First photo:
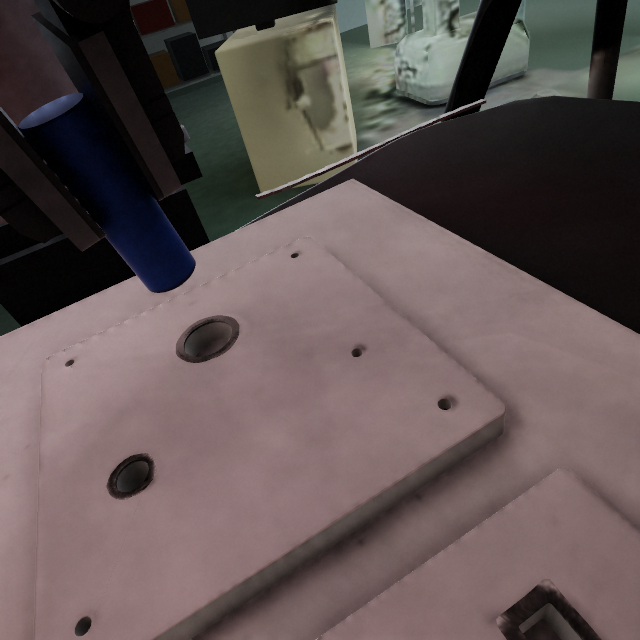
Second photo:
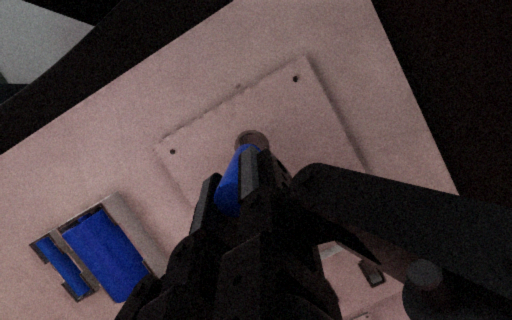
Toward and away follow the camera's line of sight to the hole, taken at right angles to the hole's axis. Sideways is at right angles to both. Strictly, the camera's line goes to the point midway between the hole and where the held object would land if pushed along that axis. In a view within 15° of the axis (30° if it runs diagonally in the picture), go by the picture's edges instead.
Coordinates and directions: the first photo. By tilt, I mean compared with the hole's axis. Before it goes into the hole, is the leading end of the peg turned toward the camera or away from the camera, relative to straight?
away
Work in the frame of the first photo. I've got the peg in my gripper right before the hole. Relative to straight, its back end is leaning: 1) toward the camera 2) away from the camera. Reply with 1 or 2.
1
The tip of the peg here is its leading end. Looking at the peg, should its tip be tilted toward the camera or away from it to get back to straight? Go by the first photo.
toward
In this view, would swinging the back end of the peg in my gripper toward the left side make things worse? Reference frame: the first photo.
Yes
